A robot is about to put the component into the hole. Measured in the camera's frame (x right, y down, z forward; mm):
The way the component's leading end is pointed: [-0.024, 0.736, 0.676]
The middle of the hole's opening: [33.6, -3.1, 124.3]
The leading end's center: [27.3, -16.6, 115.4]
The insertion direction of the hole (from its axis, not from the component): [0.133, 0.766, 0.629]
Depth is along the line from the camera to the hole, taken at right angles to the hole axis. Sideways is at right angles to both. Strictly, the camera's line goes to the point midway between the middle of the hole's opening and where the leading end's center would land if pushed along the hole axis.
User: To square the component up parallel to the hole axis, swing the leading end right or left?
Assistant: right

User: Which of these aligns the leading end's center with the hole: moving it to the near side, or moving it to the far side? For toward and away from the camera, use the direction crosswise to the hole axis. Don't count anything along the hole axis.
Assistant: near side

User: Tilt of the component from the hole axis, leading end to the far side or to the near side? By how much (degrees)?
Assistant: 1° to the far side

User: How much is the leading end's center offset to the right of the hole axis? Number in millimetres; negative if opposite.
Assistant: -4
